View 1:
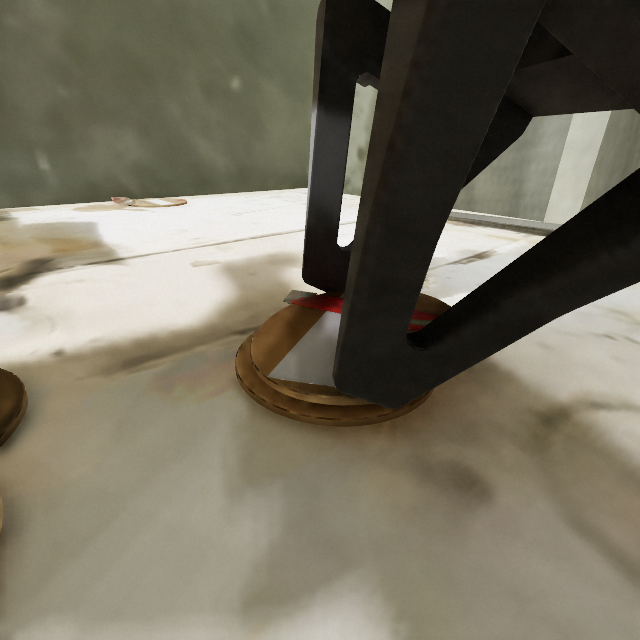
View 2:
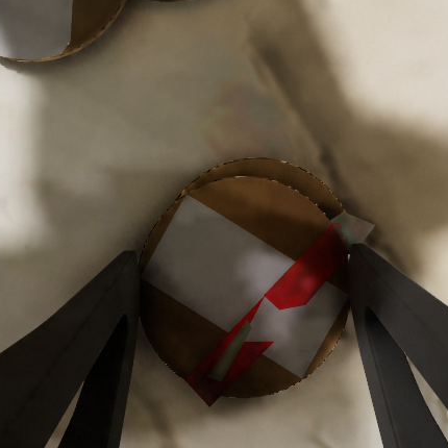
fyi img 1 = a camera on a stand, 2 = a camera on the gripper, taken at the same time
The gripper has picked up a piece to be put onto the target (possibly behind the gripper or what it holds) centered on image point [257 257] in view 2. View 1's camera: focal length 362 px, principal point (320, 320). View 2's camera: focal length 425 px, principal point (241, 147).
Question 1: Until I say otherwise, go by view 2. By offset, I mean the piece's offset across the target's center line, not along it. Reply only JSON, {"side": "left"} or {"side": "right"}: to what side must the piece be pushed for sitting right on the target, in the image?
{"side": "right"}
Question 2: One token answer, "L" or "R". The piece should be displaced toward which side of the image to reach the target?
R
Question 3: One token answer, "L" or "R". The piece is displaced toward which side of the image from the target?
L
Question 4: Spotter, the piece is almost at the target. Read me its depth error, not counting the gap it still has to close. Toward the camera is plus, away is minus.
-3.7 mm
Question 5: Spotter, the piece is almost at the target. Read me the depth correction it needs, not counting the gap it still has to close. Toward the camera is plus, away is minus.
+3.7 mm
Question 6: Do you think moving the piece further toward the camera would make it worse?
No
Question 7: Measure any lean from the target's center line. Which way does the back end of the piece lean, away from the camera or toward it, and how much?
Toward the camera, 9 degrees.
